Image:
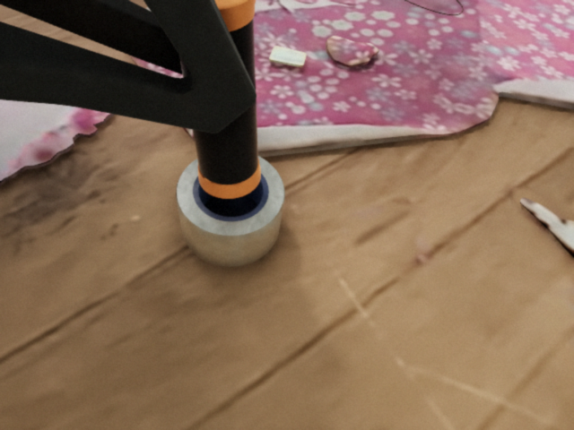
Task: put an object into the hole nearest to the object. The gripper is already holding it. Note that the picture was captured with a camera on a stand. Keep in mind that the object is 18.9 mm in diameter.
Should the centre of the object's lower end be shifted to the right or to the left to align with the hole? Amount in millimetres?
0.3 mm right

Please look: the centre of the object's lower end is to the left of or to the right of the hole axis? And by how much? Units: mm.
0.3 mm left

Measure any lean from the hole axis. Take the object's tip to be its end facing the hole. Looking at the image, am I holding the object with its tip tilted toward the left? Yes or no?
No

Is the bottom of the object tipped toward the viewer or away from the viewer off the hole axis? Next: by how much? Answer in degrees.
6° toward

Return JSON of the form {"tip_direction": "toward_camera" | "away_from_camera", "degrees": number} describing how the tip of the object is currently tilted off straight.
{"tip_direction": "toward_camera", "degrees": 6}

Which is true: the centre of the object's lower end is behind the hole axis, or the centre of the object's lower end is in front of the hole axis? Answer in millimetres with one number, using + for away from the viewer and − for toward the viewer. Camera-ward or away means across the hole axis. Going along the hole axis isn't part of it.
0.2

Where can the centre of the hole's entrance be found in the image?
[231, 189]

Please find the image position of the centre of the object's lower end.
[230, 176]

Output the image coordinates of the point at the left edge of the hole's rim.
[198, 189]

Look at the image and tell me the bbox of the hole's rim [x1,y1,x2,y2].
[198, 164, 263, 216]

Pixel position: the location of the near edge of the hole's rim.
[231, 216]

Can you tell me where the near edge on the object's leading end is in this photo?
[229, 199]

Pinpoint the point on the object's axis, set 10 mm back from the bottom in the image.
[227, 152]

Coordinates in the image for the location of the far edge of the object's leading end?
[230, 155]

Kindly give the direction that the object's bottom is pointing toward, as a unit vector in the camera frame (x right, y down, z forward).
[-0.03, 0.63, 0.77]

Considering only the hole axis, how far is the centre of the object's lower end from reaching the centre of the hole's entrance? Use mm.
6.6 mm

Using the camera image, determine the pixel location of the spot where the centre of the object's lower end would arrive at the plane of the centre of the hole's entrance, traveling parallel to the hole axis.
[230, 189]

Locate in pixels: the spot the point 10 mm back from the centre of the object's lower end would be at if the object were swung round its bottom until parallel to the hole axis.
[229, 155]
